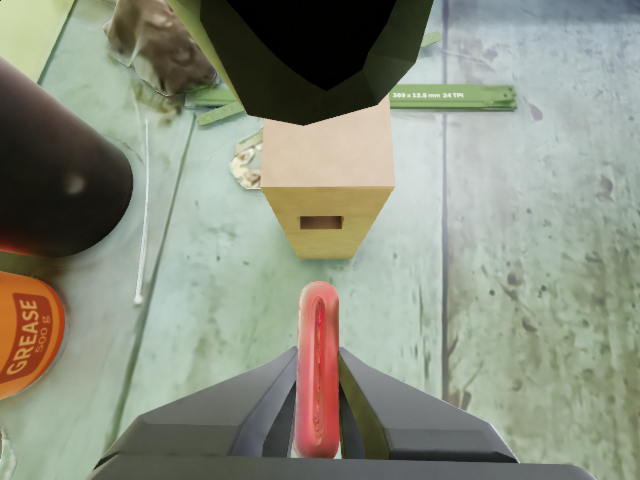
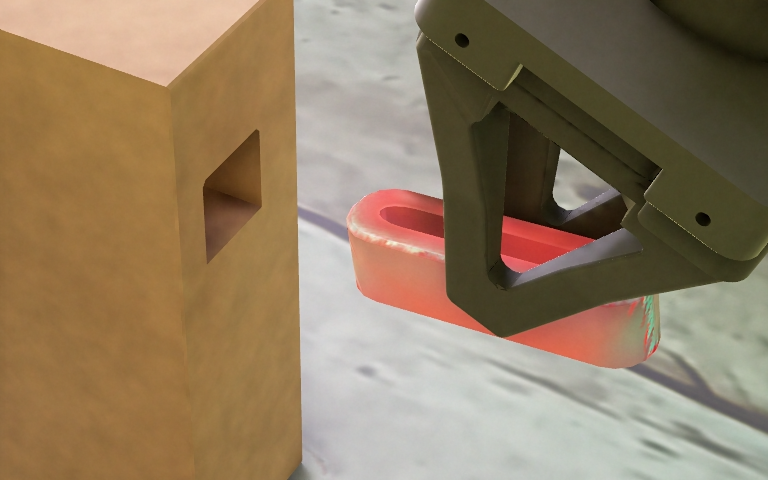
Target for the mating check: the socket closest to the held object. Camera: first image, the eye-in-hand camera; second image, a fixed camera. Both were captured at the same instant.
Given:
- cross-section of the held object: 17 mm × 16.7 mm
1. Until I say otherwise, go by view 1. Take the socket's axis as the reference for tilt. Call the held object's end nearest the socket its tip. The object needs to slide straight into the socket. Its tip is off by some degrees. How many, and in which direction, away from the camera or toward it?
6 degrees, away from the camera.

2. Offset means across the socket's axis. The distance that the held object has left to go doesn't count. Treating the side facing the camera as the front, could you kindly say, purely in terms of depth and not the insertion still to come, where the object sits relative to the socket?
In front of it

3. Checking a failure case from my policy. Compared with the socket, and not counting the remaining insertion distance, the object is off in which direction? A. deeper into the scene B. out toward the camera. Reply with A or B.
B

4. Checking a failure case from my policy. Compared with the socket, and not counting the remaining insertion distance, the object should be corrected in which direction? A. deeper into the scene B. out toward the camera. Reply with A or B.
A
